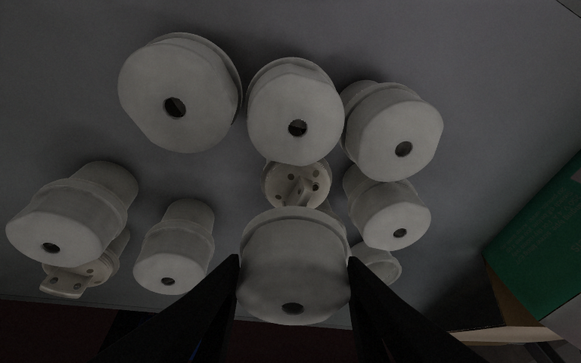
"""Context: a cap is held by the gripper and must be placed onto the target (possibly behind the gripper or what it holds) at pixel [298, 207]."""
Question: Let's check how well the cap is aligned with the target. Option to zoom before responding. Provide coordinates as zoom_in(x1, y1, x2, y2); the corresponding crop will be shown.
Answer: zoom_in(200, 160, 390, 350)
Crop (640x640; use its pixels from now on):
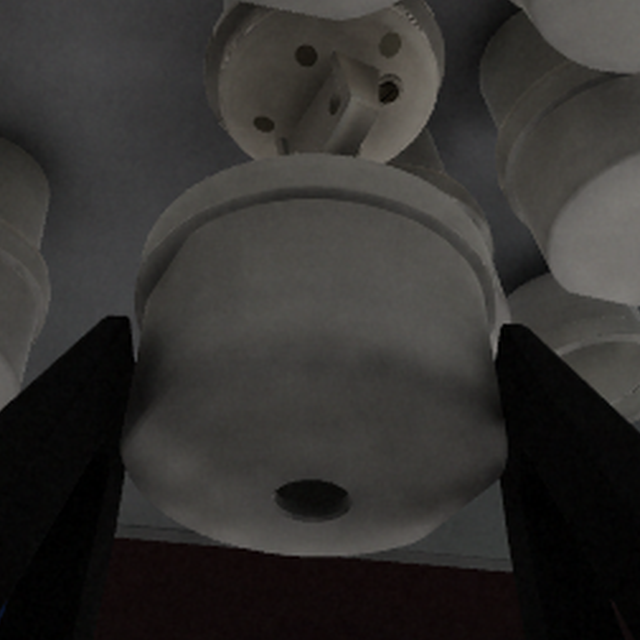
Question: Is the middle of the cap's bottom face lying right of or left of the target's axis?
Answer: Left
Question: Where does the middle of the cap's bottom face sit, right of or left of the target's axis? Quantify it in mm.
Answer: 6.0 mm left
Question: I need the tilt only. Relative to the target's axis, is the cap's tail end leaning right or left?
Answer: Left
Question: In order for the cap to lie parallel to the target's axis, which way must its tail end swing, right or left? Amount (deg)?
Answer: 7.0° right
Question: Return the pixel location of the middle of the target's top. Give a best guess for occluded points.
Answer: (332, 160)
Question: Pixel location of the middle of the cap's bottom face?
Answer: (315, 285)
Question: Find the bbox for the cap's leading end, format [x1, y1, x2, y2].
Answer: [142, 151, 490, 389]
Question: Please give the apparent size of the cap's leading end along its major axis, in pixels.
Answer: 349
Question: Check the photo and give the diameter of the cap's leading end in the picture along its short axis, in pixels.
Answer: 236
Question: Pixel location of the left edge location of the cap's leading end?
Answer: (146, 297)
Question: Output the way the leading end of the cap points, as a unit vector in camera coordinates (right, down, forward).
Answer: [0.02, -0.57, 0.82]
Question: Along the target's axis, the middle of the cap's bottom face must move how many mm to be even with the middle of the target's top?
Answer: 26.8 mm
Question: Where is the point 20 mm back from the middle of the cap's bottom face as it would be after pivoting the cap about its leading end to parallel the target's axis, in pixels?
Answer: (332, 409)
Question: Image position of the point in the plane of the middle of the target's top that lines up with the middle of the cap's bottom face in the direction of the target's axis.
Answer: (298, 164)
